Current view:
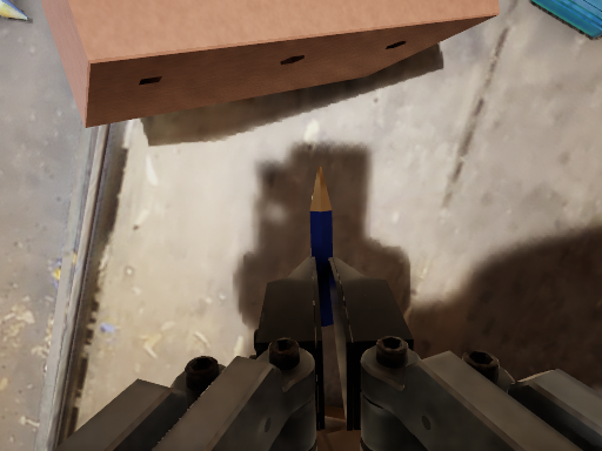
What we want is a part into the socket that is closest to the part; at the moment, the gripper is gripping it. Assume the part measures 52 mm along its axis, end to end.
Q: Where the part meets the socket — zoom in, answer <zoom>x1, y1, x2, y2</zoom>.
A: <zoom>110, 0, 420, 310</zoom>
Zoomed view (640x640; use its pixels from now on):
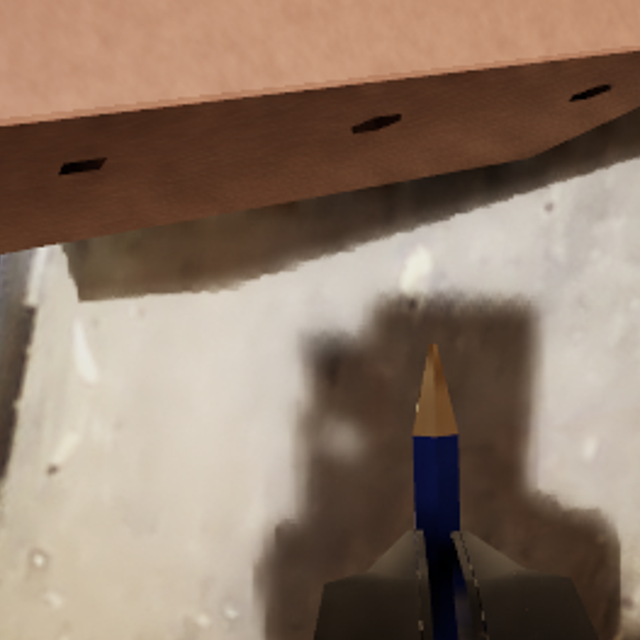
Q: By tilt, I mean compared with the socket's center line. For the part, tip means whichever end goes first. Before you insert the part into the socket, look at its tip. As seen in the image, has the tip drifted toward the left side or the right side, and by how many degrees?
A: The right side, 12.8 degrees
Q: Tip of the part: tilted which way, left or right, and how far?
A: 12.8° to the right
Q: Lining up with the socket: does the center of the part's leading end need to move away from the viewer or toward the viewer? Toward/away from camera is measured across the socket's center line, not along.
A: Away
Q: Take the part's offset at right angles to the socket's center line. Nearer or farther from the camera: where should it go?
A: farther
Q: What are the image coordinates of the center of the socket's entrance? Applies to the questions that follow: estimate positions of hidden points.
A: [376, 124]
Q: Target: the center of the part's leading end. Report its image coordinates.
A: [433, 344]
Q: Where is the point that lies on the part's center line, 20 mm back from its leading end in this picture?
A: [435, 473]
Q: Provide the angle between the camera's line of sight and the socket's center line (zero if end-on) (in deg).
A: 78.3
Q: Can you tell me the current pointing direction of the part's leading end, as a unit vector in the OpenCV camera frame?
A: [-0.03, -0.98, -0.21]
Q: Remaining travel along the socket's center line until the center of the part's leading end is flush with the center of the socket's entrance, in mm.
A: 35 mm
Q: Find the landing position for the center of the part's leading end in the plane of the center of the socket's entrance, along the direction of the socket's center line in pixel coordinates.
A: [374, 109]
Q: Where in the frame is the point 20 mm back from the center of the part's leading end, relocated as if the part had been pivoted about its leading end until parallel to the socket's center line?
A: [464, 470]
